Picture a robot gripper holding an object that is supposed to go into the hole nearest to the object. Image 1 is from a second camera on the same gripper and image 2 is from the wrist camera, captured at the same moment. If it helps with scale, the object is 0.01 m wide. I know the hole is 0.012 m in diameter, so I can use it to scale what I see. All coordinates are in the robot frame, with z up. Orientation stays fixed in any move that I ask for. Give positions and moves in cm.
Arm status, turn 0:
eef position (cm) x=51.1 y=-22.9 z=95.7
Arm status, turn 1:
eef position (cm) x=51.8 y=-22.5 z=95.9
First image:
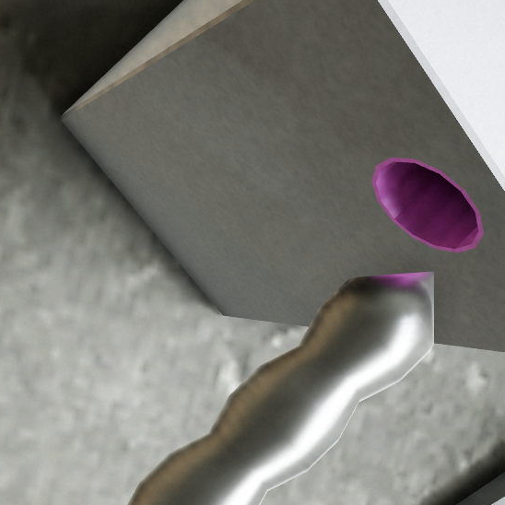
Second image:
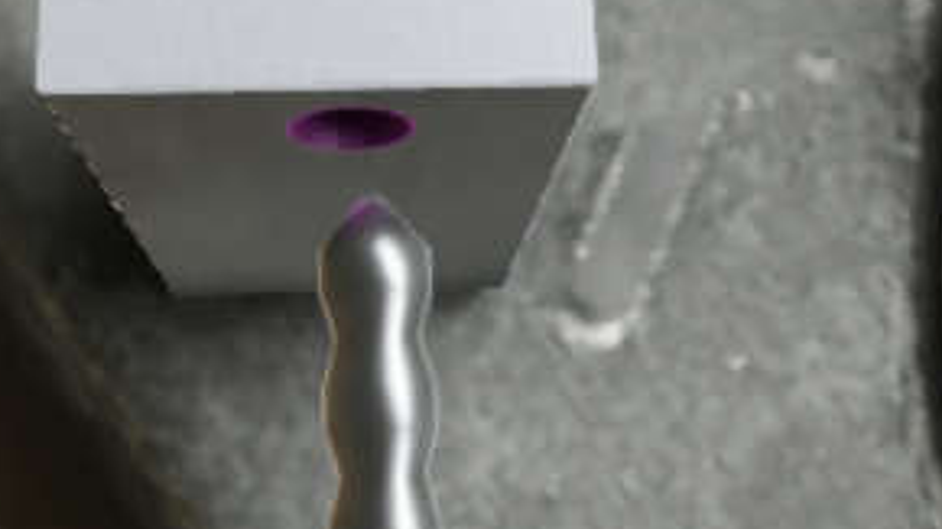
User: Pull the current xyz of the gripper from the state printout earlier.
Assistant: x=51.8 y=-22.5 z=95.9
